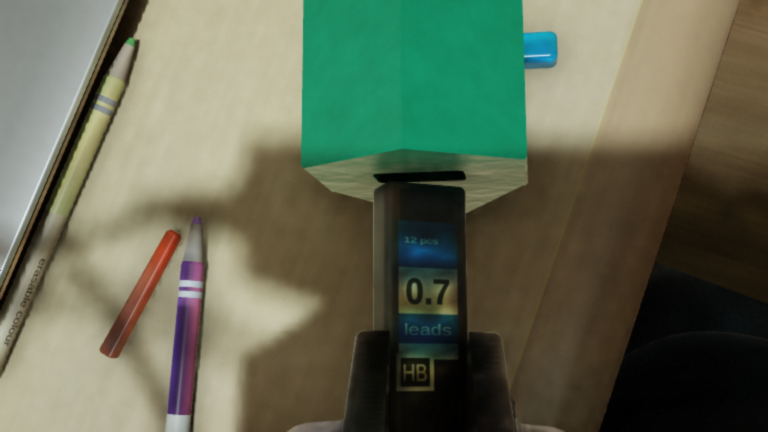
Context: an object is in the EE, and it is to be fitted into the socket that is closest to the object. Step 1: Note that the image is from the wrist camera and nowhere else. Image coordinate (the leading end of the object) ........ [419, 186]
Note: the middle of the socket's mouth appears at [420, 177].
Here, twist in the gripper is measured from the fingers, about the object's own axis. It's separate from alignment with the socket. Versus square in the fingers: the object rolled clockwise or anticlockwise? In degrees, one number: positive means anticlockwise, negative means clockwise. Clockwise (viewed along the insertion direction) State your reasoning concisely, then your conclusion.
Across its leading end, its midline runs from [378, 183] to [458, 190]
Square in the fingers, that would run from [376, 187] to [462, 186]
So it's rolled about 23° clockwise
Final answer: -23
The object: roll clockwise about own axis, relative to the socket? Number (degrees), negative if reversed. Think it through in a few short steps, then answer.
Across its leading end, its midline runs from [378, 183] to [458, 190]
Matched to the socket, that would run from [376, 188] to [462, 185]
So it's rolled about 31° clockwise
Final answer: 31
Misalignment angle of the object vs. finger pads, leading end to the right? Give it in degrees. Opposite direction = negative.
-1
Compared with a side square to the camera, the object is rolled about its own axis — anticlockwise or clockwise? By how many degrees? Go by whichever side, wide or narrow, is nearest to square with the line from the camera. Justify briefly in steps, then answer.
Across its leading end, its midline runs from [378, 183] to [458, 190]
Square to the camera, that would run from [376, 187] to [462, 186]
So it's rolled about 23° clockwise
Final answer: 23 deg clockwise
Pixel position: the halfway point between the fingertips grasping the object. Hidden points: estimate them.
[427, 364]
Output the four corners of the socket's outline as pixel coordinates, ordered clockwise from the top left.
[371, 173], [463, 170], [466, 180], [379, 183]
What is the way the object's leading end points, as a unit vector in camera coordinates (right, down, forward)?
[0.00, -0.98, 0.18]
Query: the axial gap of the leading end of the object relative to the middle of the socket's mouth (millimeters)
2.2
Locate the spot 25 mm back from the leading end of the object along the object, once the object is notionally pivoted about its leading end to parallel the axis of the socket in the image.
[420, 301]
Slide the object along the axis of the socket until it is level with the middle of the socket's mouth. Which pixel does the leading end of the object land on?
[419, 177]
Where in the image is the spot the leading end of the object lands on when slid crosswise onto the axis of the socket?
[420, 187]
